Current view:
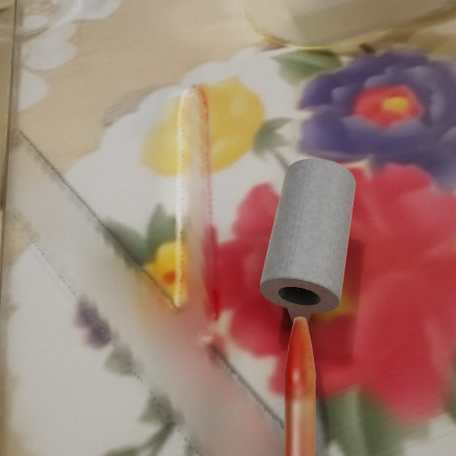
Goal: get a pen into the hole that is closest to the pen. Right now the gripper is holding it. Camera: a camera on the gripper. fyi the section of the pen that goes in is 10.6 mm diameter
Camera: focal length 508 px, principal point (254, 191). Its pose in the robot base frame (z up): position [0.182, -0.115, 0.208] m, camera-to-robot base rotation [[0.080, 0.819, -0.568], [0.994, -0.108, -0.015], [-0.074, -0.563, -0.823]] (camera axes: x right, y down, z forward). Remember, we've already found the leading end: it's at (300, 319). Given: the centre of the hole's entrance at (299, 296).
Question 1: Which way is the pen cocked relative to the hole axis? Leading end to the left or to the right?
Left

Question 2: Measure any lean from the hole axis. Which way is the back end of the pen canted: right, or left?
It's canted right.

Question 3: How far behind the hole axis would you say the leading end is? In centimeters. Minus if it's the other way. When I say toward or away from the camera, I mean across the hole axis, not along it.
0.41

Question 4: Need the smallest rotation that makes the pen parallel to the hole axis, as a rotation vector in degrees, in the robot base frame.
[0, 1, -9]

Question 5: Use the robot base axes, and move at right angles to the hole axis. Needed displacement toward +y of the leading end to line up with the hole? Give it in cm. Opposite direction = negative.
-0.15

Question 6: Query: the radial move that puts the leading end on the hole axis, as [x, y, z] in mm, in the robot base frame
[-0.5, -1.5, 4.3]
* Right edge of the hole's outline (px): (320, 300)
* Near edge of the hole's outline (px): (300, 287)
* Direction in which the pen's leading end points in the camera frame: [0.06, -0.81, 0.58]

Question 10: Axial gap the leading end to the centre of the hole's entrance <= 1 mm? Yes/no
No
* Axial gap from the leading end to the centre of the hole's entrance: 0.67 cm
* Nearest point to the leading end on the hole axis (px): (295, 313)
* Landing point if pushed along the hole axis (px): (303, 301)
